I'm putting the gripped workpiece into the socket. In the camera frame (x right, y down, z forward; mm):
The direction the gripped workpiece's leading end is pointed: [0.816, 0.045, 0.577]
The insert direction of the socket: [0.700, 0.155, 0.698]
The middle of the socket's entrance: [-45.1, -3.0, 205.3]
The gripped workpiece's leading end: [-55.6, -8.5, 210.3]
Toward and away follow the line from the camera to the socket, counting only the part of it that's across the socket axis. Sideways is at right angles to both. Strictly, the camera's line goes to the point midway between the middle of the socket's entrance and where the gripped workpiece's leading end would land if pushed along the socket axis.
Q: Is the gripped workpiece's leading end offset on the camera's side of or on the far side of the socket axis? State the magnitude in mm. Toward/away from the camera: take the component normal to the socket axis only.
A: 11.5 mm to the far side

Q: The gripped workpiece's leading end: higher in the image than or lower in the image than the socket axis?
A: Higher

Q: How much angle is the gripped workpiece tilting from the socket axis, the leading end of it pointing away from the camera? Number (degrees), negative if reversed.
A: -9

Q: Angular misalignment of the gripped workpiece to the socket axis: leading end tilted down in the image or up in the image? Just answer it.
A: Up
